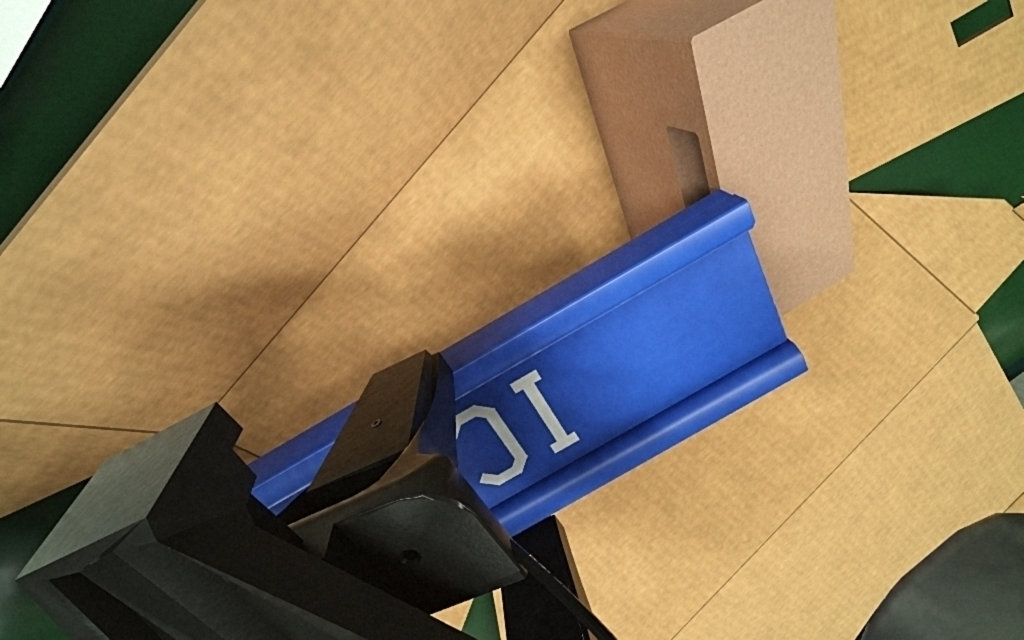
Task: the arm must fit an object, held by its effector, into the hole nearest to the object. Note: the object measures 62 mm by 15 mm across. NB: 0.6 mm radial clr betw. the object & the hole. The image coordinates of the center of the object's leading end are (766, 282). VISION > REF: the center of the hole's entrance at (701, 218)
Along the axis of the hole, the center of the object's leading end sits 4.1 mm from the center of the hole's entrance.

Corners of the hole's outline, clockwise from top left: (665, 124), (697, 133), (733, 302), (703, 285)
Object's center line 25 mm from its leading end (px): (691, 326)
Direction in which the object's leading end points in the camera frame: [0.86, -0.50, -0.05]
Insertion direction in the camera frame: [0.86, -0.49, 0.14]
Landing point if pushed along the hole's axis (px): (778, 276)
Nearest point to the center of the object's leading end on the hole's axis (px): (690, 224)
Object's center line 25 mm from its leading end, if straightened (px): (696, 325)
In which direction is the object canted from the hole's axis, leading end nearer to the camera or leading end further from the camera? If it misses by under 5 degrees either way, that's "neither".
Nearer
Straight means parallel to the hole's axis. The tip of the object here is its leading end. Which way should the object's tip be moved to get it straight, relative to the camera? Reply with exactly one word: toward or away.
away
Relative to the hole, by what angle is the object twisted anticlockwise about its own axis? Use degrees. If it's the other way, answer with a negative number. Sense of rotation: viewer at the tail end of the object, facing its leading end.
6
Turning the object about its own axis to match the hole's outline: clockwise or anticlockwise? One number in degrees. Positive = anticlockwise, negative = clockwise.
-6
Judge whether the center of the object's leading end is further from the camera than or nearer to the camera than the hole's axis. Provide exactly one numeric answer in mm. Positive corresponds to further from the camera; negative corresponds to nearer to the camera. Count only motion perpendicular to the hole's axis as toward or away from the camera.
-21.0
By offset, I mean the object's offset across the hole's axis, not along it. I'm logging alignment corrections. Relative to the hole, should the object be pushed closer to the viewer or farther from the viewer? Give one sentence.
It should be pushed farther from the viewer.
